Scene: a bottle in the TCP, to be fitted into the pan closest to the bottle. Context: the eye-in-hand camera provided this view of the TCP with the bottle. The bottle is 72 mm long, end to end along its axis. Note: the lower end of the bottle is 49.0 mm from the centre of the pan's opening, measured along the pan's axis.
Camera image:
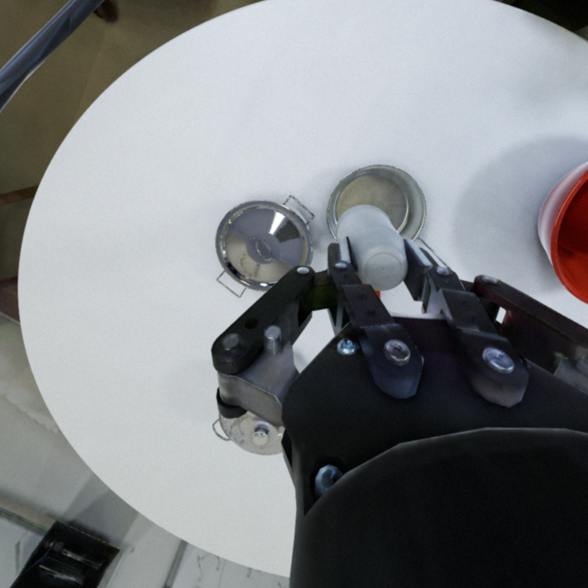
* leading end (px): [363, 231]
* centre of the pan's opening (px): [375, 215]
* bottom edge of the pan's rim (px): [372, 258]
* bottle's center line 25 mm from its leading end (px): [368, 241]
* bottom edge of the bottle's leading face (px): [361, 257]
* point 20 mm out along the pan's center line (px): [380, 220]
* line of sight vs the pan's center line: 18°
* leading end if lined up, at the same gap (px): [387, 229]
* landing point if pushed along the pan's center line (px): [355, 217]
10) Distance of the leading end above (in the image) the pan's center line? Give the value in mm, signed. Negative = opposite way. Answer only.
-2
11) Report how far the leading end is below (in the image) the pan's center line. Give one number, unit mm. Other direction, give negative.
+2
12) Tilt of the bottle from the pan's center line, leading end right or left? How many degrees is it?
0°
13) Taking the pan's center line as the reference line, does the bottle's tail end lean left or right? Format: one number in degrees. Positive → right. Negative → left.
0
